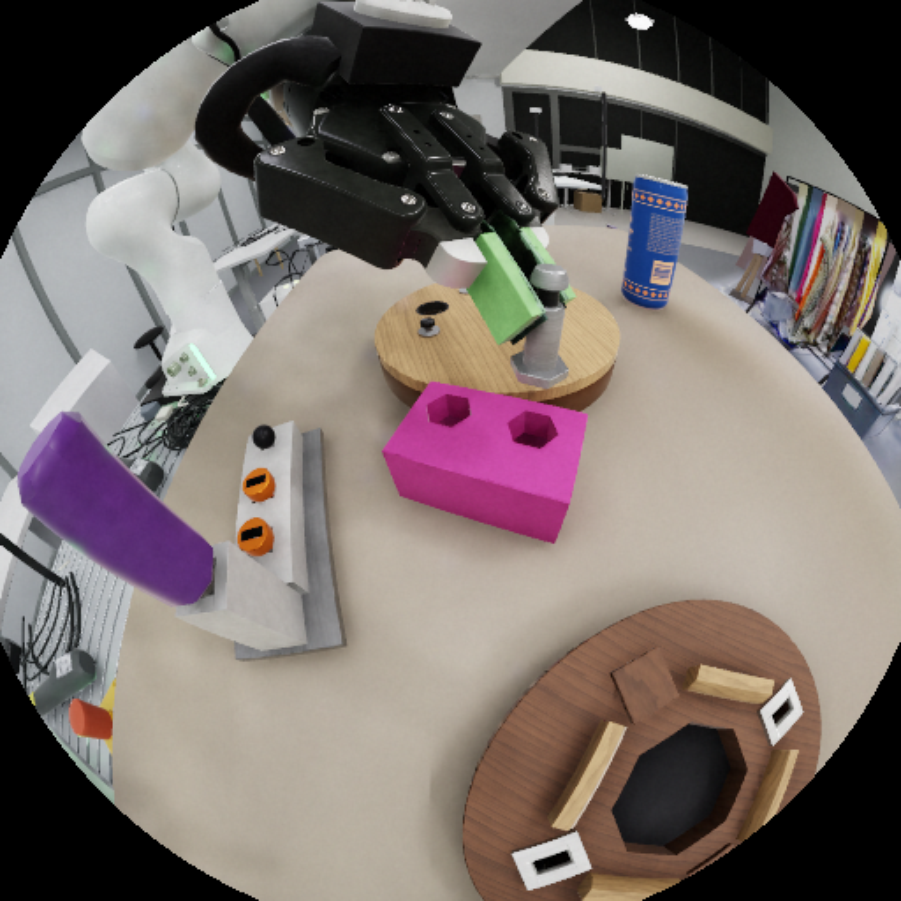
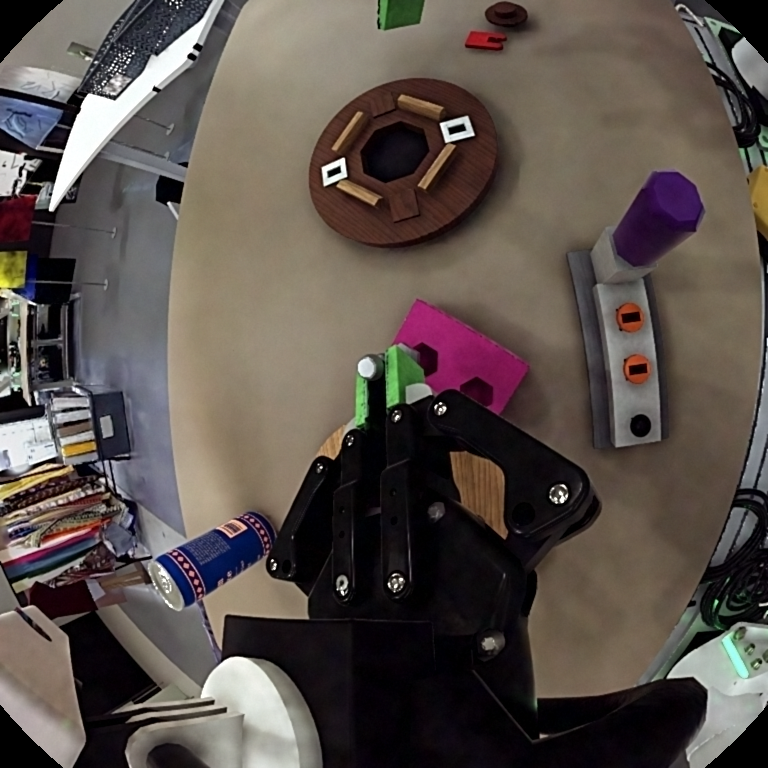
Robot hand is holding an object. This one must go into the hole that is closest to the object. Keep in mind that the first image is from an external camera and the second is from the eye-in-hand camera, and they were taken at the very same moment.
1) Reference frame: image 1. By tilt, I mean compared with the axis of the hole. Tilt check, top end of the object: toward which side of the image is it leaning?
Right
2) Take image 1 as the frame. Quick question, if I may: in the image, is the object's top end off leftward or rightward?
It is off 3° rightward.
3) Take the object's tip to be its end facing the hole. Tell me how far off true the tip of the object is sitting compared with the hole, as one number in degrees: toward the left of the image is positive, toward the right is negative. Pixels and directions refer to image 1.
3°
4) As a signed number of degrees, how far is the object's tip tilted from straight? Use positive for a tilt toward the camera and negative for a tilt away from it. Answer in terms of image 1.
+2°
